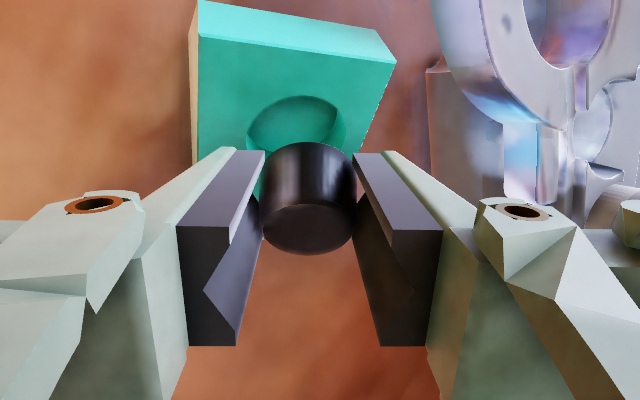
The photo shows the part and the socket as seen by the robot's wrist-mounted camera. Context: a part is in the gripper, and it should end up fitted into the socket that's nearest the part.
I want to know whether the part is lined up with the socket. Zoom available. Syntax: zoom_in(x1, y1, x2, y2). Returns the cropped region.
zoom_in(210, 90, 430, 310)
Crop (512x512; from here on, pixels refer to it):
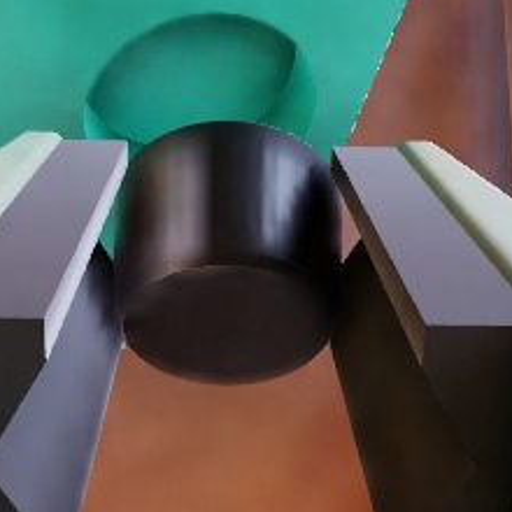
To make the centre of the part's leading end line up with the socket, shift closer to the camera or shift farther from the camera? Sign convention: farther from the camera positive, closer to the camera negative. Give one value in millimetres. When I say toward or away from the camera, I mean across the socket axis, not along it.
-2
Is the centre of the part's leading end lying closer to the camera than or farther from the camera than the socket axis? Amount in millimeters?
2 mm farther
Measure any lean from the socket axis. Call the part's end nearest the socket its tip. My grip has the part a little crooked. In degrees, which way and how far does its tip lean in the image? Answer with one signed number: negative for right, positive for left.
-11°
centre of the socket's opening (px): [203, 115]
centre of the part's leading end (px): [228, 205]
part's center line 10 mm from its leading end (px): [228, 265]
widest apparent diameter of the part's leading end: 228 px
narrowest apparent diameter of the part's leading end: 159 px
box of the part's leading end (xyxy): [113, 117, 341, 277]
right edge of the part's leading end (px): [342, 190]
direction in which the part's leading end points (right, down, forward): [-0.02, -0.76, 0.65]
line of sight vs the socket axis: 41°
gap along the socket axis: 16 mm
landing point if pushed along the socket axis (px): [206, 126]
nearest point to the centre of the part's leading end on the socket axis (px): [225, 194]
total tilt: 12°
